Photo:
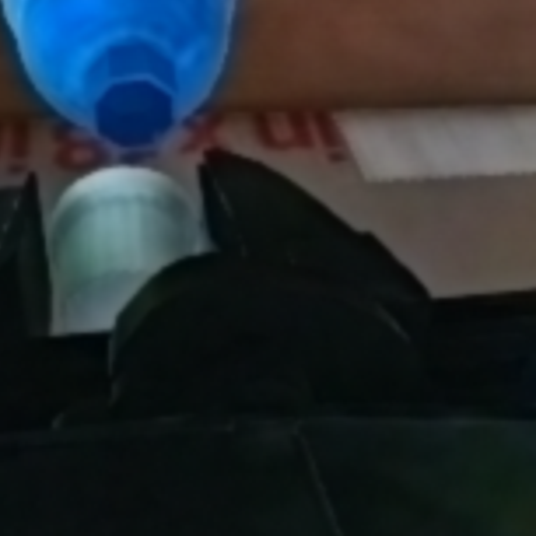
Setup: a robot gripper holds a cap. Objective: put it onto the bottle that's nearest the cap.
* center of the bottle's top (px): (134, 114)
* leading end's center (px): (124, 225)
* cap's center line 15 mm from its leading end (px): (128, 282)
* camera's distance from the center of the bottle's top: 15.2 cm
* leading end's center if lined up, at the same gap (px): (143, 216)
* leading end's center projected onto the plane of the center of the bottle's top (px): (117, 122)
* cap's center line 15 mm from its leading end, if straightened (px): (128, 289)
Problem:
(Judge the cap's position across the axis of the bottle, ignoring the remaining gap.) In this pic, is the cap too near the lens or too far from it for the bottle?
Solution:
Too far
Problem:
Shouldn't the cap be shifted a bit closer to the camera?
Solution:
Yes
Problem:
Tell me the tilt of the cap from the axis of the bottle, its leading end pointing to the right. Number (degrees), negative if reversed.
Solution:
0
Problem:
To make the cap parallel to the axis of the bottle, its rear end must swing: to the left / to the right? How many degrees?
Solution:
0°
